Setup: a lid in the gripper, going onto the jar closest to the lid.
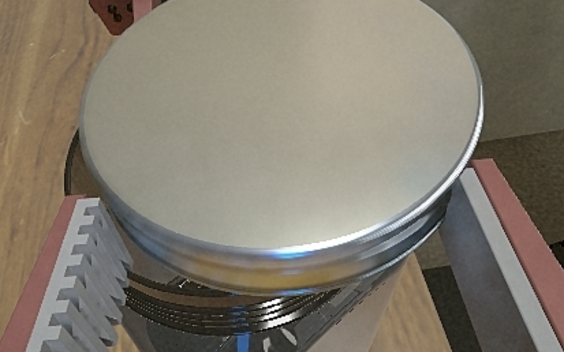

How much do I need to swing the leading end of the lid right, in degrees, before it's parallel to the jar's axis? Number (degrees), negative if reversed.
-3
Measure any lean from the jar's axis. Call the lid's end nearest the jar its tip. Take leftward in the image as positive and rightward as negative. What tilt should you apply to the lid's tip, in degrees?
3°
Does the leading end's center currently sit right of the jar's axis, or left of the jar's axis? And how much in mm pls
13.9 mm right
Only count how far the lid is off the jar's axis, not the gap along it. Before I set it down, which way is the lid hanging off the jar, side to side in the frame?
Right
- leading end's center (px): [283, 127]
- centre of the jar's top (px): [226, 143]
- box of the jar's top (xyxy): [63, 42, 387, 295]
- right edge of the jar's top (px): [383, 128]
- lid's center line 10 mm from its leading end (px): [280, 96]
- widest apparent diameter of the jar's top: 327 px
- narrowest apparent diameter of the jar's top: 252 px
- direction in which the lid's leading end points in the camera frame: [0.08, 0.59, 0.80]
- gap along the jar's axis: 3.9 mm
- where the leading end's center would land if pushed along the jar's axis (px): [283, 138]
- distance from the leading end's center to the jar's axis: 13.9 mm
